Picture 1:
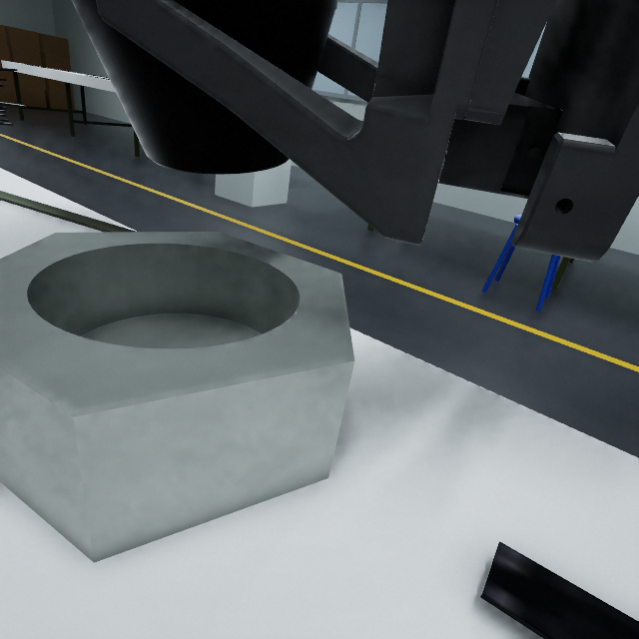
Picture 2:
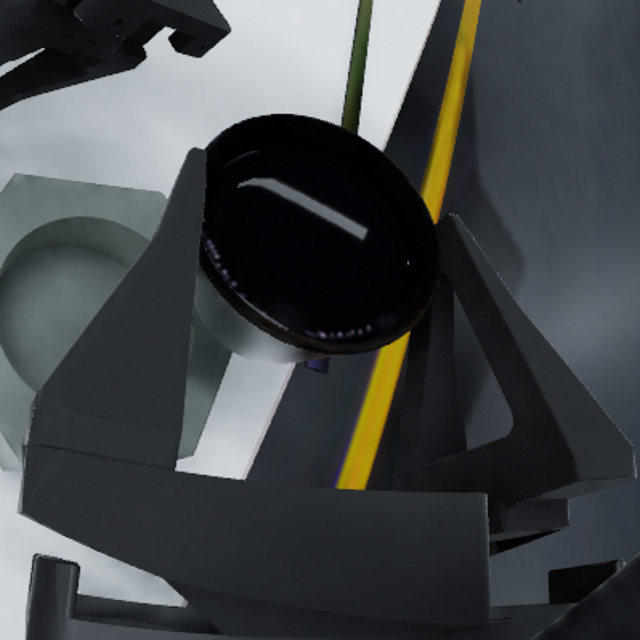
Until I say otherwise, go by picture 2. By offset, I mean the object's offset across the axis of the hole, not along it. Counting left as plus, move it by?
40.4 mm
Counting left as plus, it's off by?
-40.4 mm
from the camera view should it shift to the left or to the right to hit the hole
to the left
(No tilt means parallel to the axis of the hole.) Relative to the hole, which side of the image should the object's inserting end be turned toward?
Left
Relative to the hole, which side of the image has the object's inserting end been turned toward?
Right
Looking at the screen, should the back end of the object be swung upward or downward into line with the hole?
downward
